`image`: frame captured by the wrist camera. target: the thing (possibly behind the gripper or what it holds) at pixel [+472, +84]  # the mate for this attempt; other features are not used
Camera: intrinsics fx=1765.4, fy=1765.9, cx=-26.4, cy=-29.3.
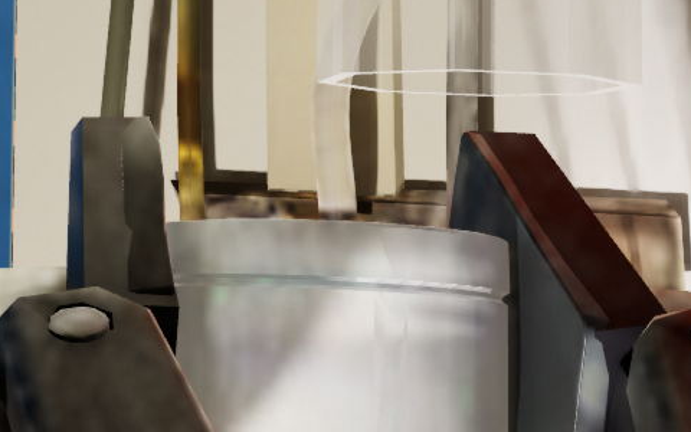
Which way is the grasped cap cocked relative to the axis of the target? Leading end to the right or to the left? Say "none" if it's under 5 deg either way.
none
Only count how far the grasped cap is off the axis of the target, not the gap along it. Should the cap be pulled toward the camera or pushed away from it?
pulled
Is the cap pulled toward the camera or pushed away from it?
pushed
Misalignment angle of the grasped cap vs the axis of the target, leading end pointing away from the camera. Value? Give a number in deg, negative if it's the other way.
5
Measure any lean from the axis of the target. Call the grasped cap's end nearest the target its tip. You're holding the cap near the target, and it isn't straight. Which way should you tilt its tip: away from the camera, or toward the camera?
toward
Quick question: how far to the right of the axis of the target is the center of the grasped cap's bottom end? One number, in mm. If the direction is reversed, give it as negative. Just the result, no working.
-12
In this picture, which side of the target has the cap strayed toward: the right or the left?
It has strayed toward the left.
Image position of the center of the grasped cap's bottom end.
[322, 235]
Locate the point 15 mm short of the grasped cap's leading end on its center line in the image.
[321, 413]
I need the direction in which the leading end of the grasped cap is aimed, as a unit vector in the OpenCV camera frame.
[0.05, -0.97, 0.22]
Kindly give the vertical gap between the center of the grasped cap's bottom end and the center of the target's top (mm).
13 mm
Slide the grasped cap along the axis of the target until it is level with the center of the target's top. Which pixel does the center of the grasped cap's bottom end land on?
[324, 83]
